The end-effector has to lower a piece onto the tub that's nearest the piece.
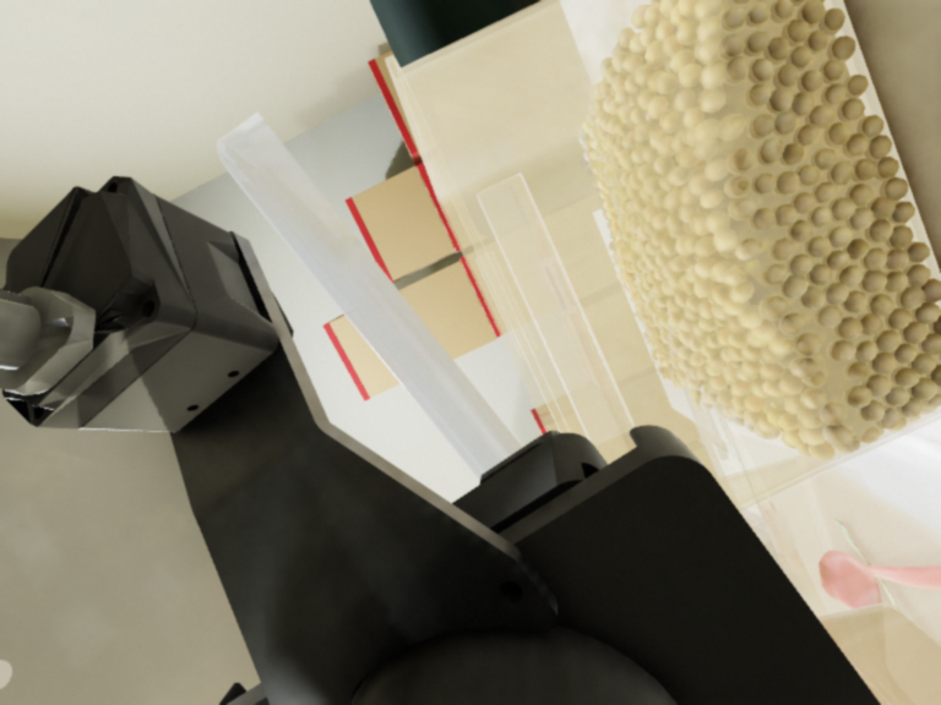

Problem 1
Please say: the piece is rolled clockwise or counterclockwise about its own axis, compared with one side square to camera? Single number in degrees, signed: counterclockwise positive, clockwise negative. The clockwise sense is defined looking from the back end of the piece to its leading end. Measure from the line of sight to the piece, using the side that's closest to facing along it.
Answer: -3

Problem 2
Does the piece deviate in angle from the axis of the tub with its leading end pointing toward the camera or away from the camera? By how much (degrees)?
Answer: away, 6 degrees

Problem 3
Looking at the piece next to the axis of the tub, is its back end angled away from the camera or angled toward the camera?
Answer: toward
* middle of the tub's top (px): [497, 320]
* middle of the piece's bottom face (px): [439, 344]
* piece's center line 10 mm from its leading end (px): [427, 353]
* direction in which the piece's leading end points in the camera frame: [0.78, -0.62, 0.04]
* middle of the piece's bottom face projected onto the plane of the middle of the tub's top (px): [496, 317]
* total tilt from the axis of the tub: 14 degrees
